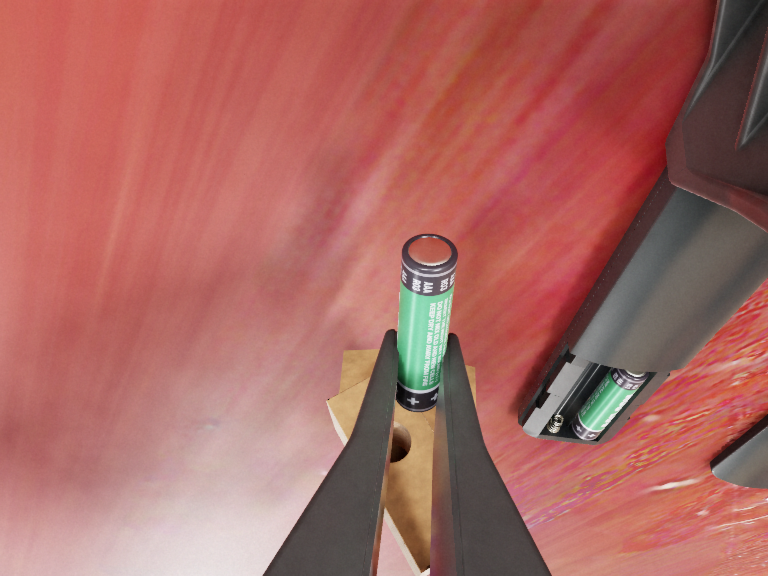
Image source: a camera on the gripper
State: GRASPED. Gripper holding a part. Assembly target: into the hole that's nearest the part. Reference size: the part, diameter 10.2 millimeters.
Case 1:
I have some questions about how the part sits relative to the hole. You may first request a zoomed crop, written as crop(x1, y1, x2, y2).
crop(270, 300, 530, 560)
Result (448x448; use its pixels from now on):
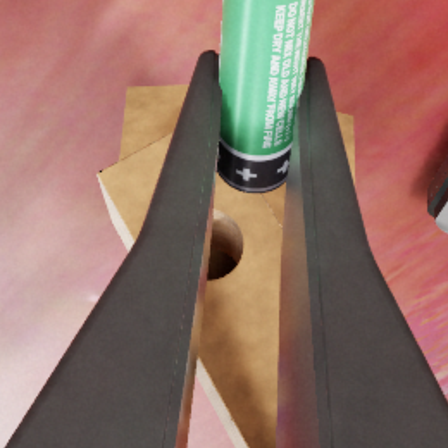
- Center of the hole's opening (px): (207, 244)
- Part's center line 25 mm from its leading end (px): (264, 38)
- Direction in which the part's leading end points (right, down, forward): [-0.02, 0.71, 0.70]
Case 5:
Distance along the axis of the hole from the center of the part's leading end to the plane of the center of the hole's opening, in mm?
Hard to tell when looking along the axis: about 27 to 47 mm. A look from the side would settle it.
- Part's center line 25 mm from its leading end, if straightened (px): (257, 104)
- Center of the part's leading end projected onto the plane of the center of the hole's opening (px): (248, 227)
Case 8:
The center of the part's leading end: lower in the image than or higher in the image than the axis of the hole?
Higher
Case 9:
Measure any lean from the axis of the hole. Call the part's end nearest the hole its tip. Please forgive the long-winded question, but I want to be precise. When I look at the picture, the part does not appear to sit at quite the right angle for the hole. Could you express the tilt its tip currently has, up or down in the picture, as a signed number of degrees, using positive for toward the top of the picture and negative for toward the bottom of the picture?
-19.8°
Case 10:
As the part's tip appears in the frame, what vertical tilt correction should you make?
Tip tilted up
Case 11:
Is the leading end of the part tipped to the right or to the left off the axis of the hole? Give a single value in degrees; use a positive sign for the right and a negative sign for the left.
-2.4
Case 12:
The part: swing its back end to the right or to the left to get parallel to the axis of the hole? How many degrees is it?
Left, 2.4 deg
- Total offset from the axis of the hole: 6.7 mm
